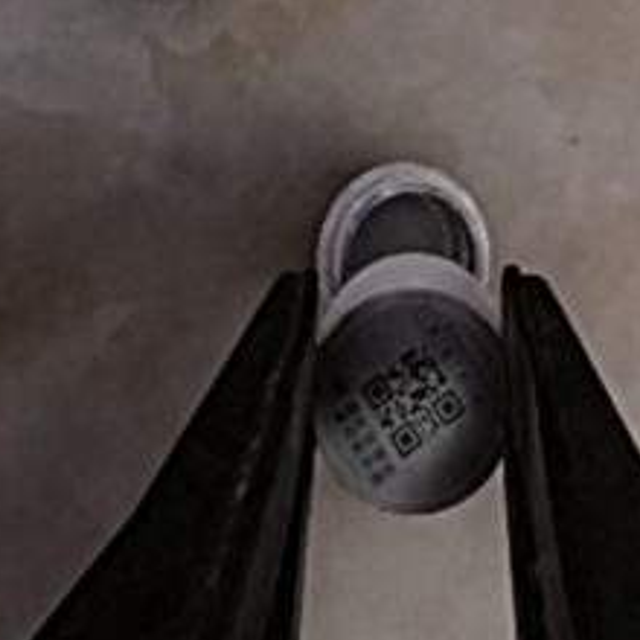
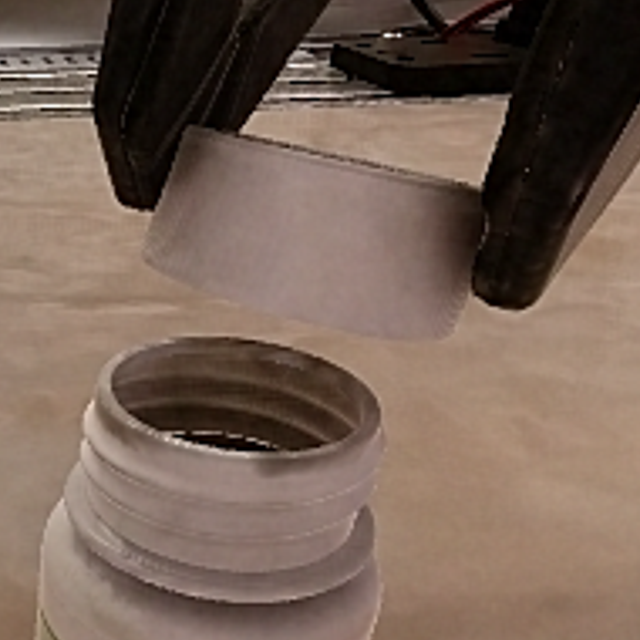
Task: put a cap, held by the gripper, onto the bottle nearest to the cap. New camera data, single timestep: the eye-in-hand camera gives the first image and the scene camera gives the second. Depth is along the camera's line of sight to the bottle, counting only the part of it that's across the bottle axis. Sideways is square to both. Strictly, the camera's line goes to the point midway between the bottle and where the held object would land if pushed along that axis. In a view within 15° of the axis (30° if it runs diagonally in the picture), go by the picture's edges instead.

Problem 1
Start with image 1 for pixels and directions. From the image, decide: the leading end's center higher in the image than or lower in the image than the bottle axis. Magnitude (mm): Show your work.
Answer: Leading end at [414, 356], bottle at [413, 262]
Gap along the axis ≈ 4.6 mm
Pushed straight on, it lands at [411, 350]
Its miss has a component of 87.6 px toward the bottom of the picture
Scale that way ≈ 7.9 px/mm
Offset = 87.6 / 7.9 = 11.1 mm
Answer: 11.1 mm lower

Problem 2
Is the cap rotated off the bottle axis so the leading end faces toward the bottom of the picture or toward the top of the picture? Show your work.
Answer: Leading end at [414, 356]
10 mm back along its center line: [413, 394]
If it were straight, that would be at [421, 372]
The difference has a component of 22.4 px toward the bottom of the picture
At about 9.67 px/mm, that's 22.4 / 9.67 = 2.3 mm
Its back end leans asin(2.3 / 10) = 13° that way, so its leading end points toward the top of the picture
Answer: Up
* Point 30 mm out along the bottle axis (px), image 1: [436, 282]
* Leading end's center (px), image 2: [289, 292]
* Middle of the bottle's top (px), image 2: [234, 389]
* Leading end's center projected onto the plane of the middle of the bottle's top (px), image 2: [279, 341]
